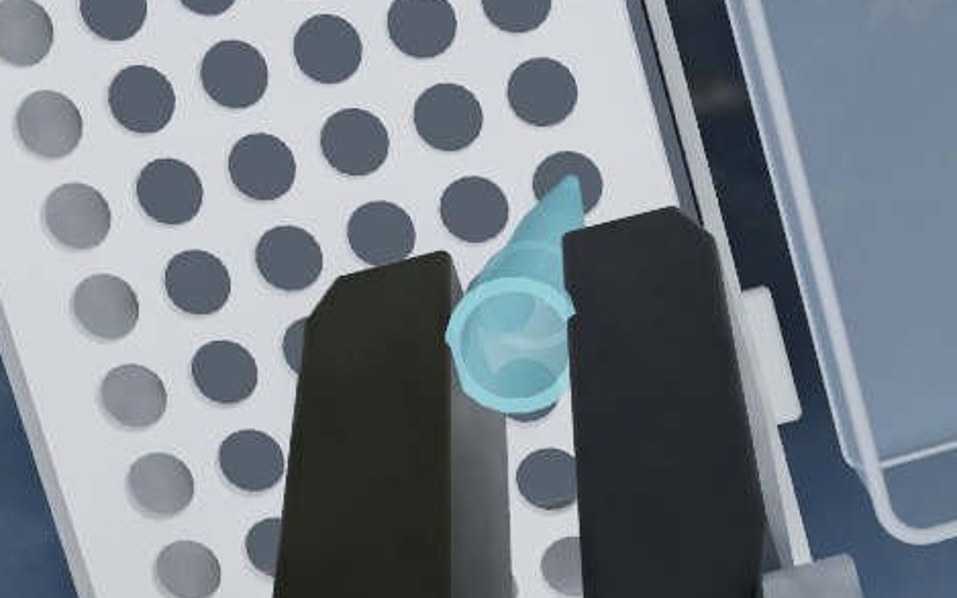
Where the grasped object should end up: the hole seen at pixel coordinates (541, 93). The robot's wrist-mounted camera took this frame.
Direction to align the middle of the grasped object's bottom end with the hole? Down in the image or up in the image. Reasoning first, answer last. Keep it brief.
Leading end at (570, 182), hole at (541, 93)
Gap along the axis ≈ 18.9 mm
Pushed straight in, it lands at (576, 154)
Its miss has a component of 60.8 px down in the image
Scale that way ≈ 9.2 px/mm
Offset = 60.8 / 9.2 = 6.6 mm
So: up
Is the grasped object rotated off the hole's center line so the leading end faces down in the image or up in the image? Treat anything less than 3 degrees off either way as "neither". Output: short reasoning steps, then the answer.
Leading end at (570, 182)
50 mm back along its center line: (534, 284)
If it were straight, that would be at (551, 290)
The difference has a component of 6.0 px up in the image
At about 12.92 px/mm, that's 6.0 / 12.92 = 0.5 mm
Its rear end leans asin(0.5 / 50) = 1° that way, so its leading end points down in the image
So: neither
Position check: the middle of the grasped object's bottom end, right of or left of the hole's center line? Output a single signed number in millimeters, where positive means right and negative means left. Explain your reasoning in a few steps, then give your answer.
Leading end at (570, 182), hole at (541, 93)
Gap along the axis ≈ 18.9 mm
Pushed straight in, it lands at (576, 154)
Its miss has a component of 34.3 px right
Scale that way ≈ 9.27 px/mm
Offset = 34.3 / 9.27 = 3.7 mm
So: 3.7
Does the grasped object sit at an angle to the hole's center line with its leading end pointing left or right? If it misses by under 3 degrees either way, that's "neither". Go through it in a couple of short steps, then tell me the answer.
Leading end at (570, 182)
50 mm back along its center line: (534, 284)
If it were straight, that would be at (551, 290)
The difference has a component of 16.8 px left
At about 13.19 px/mm, that's 16.8 / 13.19 = 1.3 mm
Its rear end leans asin(1.3 / 50) = 1° that way, so its leading end points right
So: neither
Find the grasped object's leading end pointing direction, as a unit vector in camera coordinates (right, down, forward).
[0.06, -0.15, 0.99]
